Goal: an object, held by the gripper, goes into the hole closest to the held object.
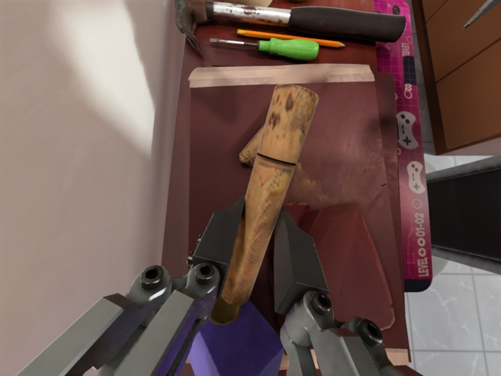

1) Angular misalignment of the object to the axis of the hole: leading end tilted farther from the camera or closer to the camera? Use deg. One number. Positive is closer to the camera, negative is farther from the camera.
-1.5

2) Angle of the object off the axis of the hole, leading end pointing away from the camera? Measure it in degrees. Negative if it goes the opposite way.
+1.5

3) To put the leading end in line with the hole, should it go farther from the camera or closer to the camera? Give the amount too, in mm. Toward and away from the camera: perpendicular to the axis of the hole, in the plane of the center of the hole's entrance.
1.4 mm farther

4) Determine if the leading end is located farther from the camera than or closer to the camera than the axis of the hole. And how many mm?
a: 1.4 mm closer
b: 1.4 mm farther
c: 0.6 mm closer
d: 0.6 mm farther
a

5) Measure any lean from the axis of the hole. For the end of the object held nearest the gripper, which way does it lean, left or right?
right

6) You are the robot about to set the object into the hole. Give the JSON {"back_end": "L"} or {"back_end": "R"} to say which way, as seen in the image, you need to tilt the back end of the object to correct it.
{"back_end": "L"}

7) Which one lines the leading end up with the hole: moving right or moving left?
Left

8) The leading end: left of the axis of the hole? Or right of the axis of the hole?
Right

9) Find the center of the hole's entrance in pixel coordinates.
[223, 306]

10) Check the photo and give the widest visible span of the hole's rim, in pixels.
32

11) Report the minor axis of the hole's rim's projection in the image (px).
30

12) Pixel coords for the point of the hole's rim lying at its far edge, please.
[225, 292]

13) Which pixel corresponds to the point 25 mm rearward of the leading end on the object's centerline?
[243, 265]

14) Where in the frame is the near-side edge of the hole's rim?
[221, 323]

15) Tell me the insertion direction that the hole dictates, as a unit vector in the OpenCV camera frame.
[-0.11, 0.95, 0.29]

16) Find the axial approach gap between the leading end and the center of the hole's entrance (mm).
18.0

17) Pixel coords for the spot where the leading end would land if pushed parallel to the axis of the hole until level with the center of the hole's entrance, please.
[233, 308]
